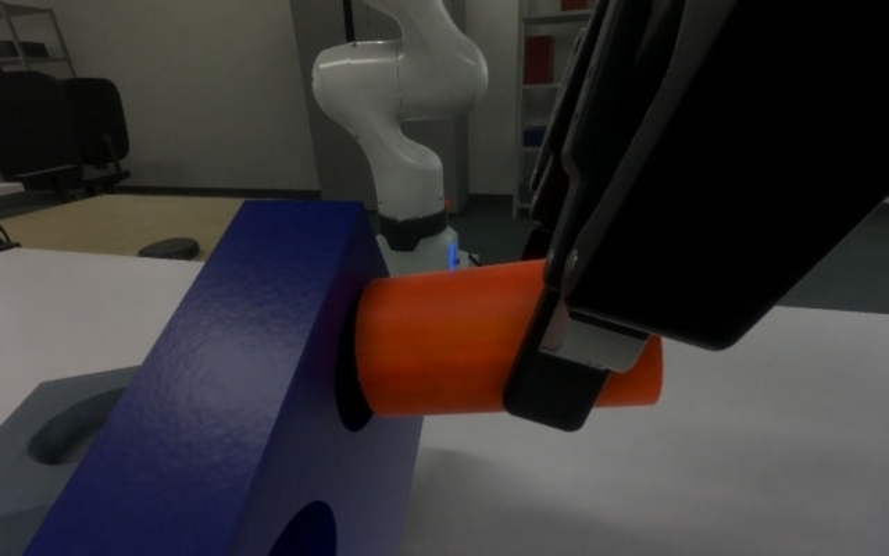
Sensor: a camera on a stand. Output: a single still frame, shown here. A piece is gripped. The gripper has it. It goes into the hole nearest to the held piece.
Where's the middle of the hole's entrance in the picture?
[366, 356]
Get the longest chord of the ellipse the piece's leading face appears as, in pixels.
138 px
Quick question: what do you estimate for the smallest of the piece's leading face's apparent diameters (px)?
50 px
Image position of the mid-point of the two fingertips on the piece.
[530, 370]
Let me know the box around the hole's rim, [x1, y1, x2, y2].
[334, 286, 389, 431]
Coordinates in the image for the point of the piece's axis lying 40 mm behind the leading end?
[502, 336]
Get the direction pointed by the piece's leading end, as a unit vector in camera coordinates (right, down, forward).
[-0.97, 0.11, 0.20]
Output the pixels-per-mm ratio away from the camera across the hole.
1.1
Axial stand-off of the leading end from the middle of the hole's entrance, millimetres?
4.0 mm
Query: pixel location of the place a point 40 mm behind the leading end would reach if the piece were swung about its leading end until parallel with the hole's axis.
[503, 356]
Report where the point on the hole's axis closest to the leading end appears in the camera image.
[378, 358]
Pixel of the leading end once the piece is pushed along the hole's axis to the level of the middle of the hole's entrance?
[371, 345]
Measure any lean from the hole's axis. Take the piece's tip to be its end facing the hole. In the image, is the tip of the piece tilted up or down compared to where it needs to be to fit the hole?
down
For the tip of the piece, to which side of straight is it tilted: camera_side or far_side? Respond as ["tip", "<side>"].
["tip", "far_side"]
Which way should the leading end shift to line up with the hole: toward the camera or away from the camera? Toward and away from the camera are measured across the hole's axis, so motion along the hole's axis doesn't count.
Toward
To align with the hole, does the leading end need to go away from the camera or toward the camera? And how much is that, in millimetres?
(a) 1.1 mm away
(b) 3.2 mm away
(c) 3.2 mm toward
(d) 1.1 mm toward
c
